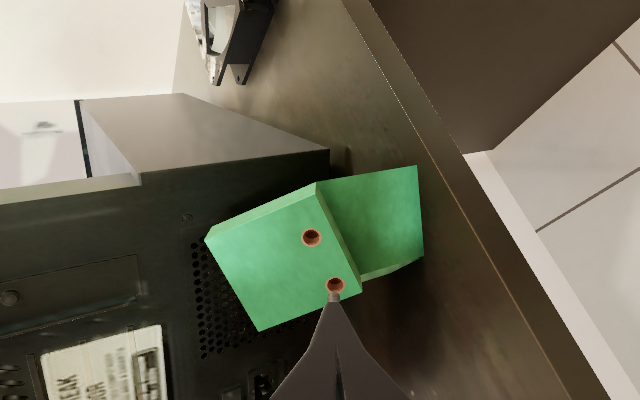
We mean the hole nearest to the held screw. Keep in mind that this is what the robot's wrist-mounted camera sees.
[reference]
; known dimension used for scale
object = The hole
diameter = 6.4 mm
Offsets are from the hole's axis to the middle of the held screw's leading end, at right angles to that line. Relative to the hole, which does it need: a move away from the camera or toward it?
away

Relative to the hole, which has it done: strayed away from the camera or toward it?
toward

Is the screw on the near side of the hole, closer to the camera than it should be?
Yes

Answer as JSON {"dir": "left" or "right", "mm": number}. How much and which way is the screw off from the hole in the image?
{"dir": "left", "mm": 0.8}
